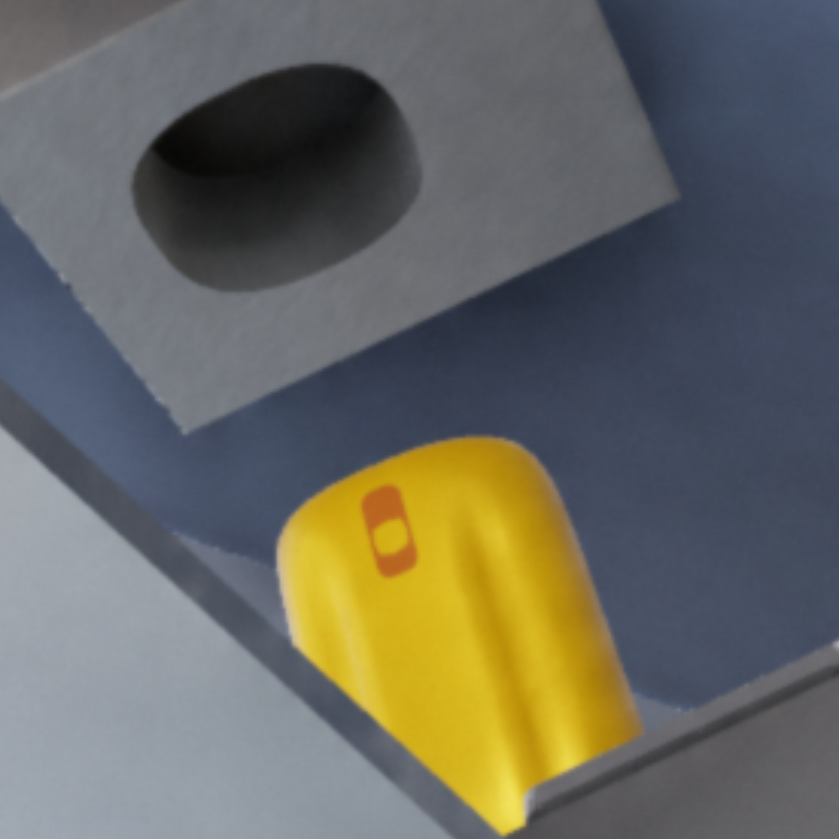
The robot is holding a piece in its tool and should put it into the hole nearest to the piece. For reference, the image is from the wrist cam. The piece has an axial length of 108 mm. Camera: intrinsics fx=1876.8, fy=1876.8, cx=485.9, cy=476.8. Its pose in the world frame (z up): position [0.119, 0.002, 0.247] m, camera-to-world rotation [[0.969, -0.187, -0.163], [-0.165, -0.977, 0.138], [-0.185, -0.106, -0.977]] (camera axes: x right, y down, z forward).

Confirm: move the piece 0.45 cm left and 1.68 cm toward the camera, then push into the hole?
No. Swing the piece's tail end 13° toward the camera, pivoting on its leading end. Then make that move, and slide it straight in.

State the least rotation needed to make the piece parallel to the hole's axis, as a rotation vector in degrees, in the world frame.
[-12, -2, 2]

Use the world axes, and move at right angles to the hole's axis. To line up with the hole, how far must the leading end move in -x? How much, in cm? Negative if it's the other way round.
0.26

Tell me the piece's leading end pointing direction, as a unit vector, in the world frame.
[-0.18, 0.91, -0.38]

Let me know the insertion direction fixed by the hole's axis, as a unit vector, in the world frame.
[-0.20, 0.80, -0.57]

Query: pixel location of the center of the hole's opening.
(279, 183)

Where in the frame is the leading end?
(412, 502)

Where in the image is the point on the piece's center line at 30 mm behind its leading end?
(494, 787)

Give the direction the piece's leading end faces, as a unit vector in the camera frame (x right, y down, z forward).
[-0.26, -0.81, 0.52]

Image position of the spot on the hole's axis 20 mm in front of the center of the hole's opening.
(310, 307)

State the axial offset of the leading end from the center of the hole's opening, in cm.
3.13 cm

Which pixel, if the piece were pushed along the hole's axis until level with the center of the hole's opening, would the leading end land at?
(355, 298)
